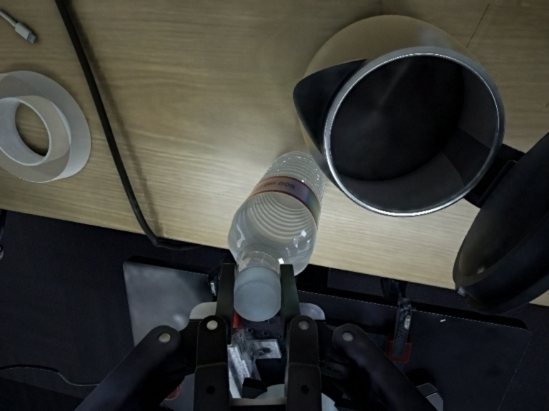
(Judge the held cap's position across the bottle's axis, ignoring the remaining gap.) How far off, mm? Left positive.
-4 mm
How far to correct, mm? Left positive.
4 mm
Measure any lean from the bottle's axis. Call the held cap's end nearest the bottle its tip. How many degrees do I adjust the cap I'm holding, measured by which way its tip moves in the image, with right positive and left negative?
10°
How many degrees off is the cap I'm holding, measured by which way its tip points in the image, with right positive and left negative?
-10°
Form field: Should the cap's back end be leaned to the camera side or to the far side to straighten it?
The back end should be leaned 13° to the far side.
